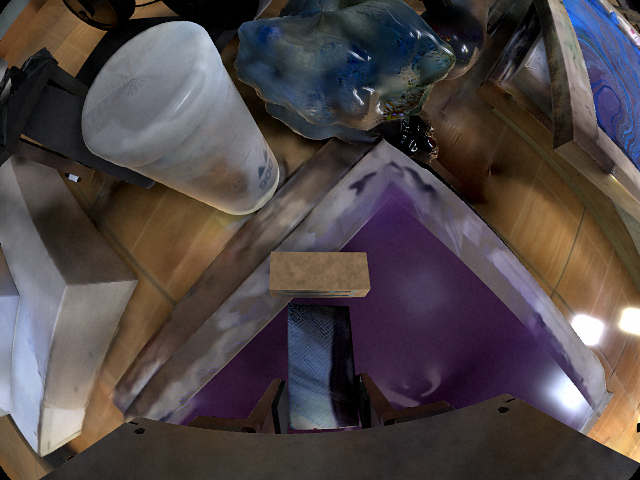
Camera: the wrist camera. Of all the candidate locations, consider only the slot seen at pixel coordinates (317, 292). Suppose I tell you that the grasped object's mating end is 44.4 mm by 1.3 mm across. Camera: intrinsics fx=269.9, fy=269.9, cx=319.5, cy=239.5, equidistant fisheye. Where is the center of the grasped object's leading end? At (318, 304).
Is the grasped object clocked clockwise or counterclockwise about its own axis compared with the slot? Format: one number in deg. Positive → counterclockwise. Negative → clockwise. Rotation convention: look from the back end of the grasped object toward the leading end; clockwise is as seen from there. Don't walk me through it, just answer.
-4
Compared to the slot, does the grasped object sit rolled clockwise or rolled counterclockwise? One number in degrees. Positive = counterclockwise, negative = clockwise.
-4
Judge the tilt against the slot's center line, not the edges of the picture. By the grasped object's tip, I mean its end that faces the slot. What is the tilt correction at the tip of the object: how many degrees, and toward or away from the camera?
14° toward the camera
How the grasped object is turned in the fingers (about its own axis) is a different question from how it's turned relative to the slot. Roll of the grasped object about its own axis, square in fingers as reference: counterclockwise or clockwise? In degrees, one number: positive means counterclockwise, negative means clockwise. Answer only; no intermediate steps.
-11
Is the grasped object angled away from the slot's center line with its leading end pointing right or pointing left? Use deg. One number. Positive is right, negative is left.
-1
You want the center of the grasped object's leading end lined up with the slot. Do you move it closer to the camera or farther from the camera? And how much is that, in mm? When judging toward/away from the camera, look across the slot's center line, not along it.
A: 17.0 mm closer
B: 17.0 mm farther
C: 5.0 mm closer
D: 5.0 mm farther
A
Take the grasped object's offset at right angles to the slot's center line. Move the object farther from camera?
No
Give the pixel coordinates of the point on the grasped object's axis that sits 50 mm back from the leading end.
(322, 371)
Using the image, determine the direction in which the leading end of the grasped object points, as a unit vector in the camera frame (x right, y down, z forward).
[-0.05, -0.71, 0.70]
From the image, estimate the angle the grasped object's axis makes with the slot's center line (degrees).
14°
